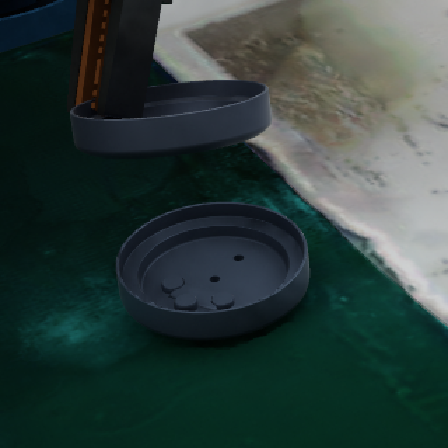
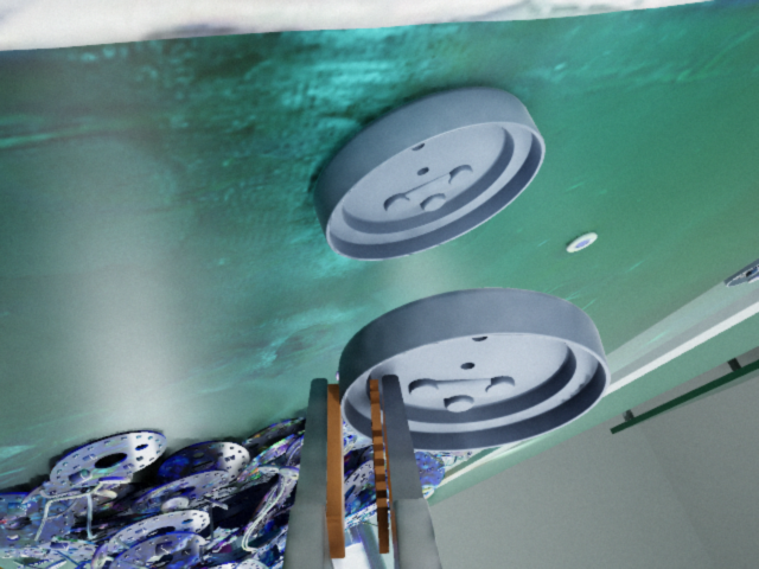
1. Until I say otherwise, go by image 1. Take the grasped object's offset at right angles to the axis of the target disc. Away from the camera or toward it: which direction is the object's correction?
Toward the camera.
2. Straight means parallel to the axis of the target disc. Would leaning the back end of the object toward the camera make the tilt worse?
No
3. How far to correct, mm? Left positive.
-7.1 mm
